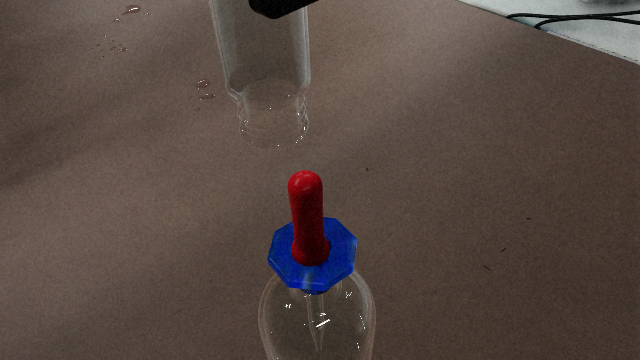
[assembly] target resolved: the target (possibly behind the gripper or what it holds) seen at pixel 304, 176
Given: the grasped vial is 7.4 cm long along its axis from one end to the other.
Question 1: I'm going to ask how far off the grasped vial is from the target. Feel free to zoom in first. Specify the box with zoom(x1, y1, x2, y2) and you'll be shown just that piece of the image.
zoom(200, 30, 370, 200)
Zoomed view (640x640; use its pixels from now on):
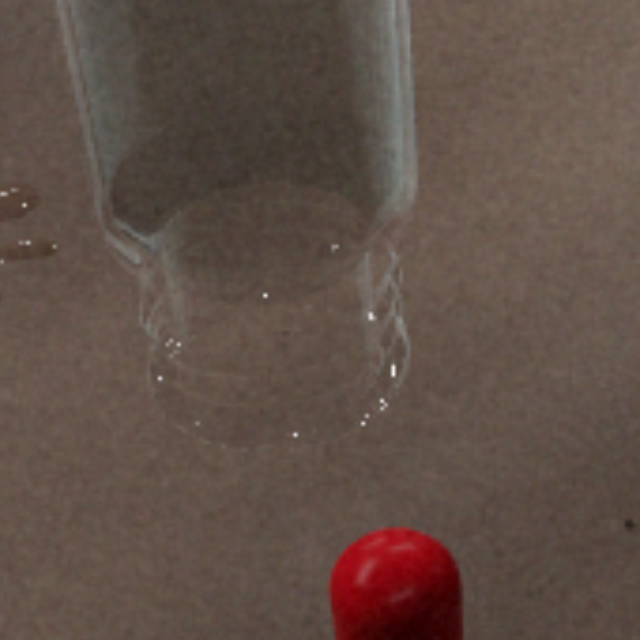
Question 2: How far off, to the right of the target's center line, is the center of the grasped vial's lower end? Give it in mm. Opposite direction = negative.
-8.4
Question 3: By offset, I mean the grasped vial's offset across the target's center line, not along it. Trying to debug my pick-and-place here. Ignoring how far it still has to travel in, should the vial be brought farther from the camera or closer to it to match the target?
Closer
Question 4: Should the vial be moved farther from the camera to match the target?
No
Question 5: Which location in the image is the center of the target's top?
[392, 550]
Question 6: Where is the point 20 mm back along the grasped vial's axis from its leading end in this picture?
[255, 179]
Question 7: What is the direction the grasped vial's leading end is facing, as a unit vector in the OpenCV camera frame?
[0.04, 0.72, 0.70]
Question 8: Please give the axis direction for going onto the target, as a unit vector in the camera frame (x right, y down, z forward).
[0.04, 0.71, 0.70]
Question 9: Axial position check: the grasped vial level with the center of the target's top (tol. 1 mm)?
no
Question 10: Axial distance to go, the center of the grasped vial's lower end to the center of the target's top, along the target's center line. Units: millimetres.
16.7 mm
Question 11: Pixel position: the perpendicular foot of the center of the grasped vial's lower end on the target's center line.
[380, 412]
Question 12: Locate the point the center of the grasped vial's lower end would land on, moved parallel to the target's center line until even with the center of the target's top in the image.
[298, 509]
